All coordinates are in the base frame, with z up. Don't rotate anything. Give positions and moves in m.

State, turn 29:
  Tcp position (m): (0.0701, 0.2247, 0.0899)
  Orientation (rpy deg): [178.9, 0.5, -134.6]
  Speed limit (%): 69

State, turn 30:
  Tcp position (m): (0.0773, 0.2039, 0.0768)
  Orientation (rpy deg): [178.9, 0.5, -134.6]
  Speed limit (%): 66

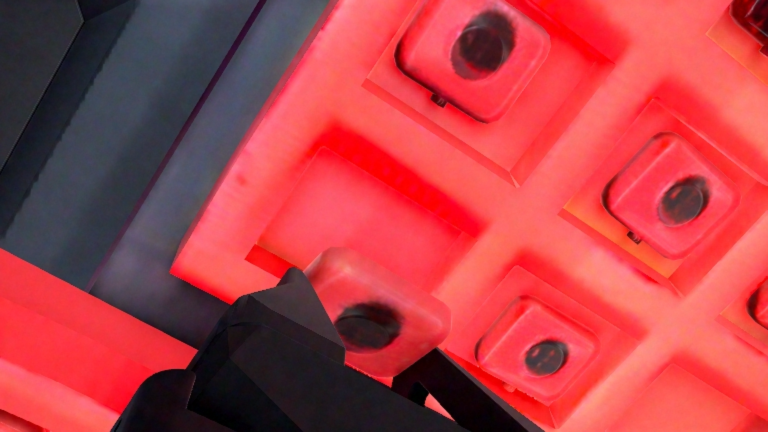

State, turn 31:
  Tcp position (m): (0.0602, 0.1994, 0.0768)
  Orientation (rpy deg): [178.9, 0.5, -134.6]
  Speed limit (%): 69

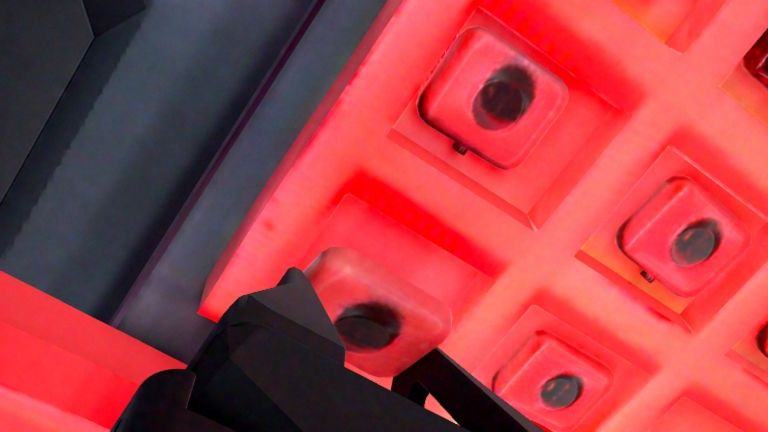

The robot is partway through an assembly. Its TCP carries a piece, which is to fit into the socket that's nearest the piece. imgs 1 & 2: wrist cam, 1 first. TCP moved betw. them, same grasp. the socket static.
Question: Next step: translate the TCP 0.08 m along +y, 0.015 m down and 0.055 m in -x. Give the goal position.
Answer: (0.0052, 0.2794, 0.0618)

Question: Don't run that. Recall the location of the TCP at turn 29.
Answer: (0.0701, 0.2247, 0.0899)
